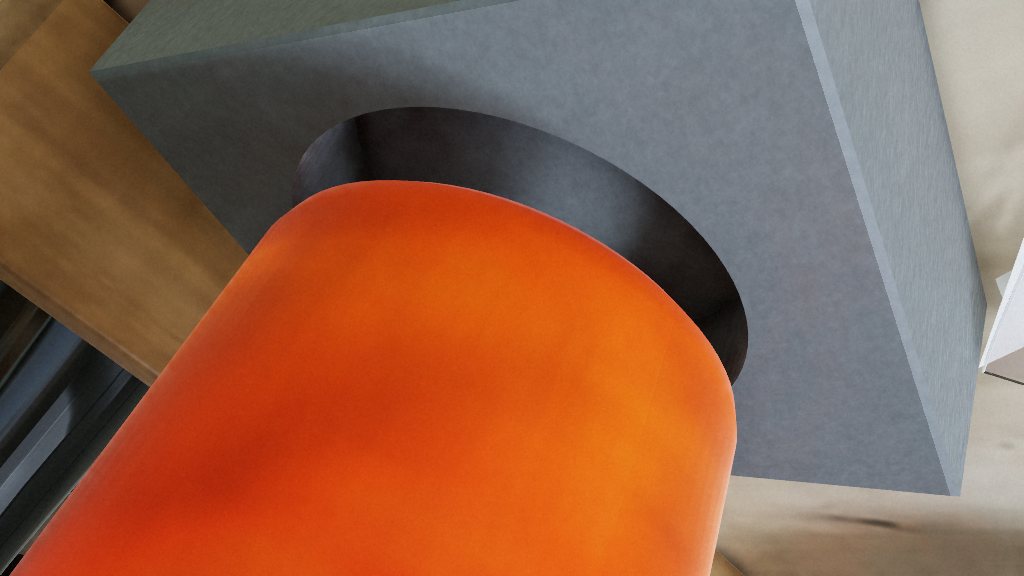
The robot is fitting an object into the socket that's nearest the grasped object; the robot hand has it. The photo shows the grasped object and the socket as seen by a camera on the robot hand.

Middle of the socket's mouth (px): x=510, y=290
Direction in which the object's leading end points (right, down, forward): [0.36, -0.77, 0.53]
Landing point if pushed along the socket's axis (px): x=533, y=268
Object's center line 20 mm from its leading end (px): x=444, y=463
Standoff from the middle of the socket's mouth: 11.1 mm
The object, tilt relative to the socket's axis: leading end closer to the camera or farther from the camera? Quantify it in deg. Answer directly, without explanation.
1° closer
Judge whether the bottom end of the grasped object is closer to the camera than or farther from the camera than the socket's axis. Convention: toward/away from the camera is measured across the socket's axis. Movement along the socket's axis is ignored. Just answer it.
Closer
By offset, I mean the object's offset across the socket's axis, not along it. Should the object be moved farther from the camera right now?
Yes
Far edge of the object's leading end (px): x=464, y=419
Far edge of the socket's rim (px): x=465, y=390
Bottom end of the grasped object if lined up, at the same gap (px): x=481, y=352
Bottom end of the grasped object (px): x=504, y=332
